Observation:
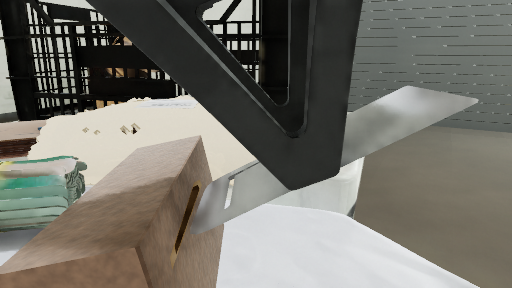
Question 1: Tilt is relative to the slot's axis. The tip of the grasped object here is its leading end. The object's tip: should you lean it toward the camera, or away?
toward
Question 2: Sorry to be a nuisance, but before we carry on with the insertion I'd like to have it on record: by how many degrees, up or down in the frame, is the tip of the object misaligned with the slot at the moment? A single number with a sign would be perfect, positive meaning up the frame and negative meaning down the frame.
-14°
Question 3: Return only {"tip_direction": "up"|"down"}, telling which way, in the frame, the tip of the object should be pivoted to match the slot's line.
{"tip_direction": "up"}
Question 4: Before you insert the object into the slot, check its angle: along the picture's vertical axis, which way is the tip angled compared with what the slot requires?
Down
